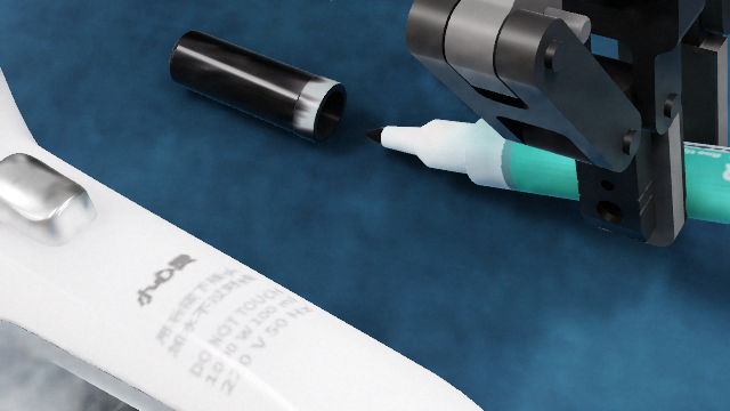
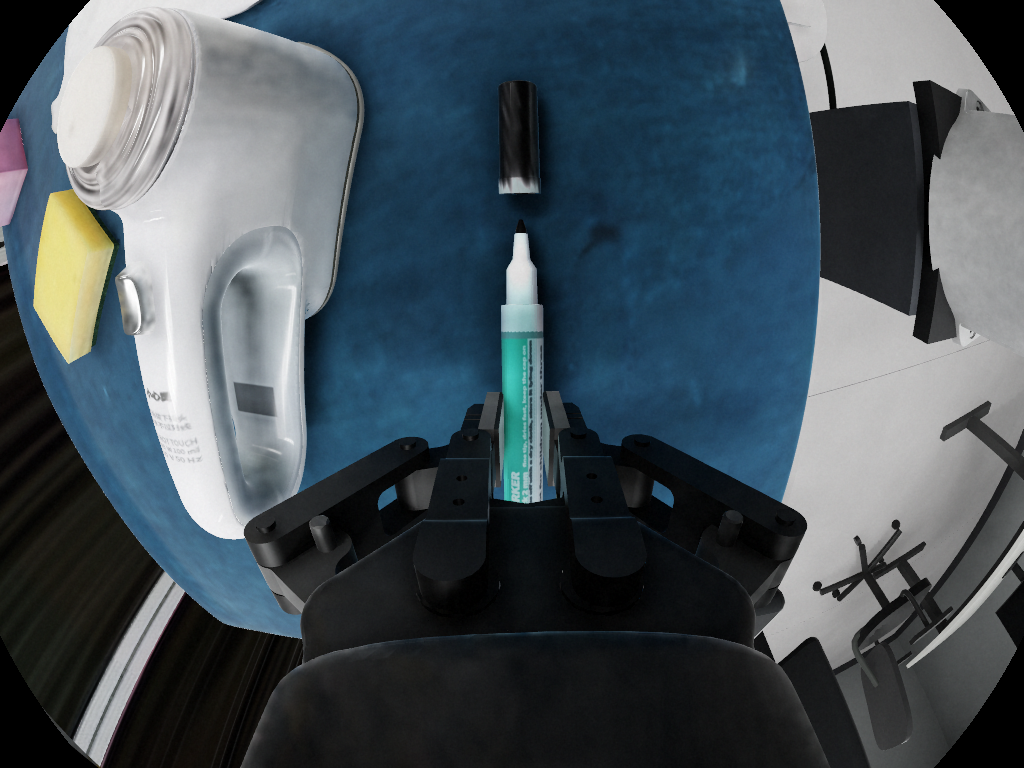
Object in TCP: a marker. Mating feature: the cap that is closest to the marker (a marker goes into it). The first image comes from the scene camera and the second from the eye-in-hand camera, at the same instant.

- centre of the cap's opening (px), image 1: (330, 113)
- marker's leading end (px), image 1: (367, 134)
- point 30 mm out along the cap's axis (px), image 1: (436, 155)
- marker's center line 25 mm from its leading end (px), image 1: (451, 146)
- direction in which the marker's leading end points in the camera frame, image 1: [-0.80, -0.14, 0.59]
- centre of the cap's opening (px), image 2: (519, 193)
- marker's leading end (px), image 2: (520, 219)
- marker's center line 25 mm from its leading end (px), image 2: (521, 282)
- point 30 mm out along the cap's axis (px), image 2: (521, 268)
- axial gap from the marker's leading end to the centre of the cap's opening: 10 mm
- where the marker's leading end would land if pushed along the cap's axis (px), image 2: (520, 193)
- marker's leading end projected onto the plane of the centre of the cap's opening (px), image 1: (331, 119)
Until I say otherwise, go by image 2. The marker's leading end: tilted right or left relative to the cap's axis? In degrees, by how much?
0°
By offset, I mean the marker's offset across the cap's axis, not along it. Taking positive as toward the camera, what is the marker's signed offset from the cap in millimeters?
-2 mm
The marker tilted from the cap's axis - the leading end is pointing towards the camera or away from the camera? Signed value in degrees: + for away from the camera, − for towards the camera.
18
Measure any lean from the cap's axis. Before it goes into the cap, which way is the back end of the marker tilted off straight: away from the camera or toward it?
The back end is tilted 18° toward the camera.
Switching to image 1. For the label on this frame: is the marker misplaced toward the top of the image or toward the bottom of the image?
Bottom
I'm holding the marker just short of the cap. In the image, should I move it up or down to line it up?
up
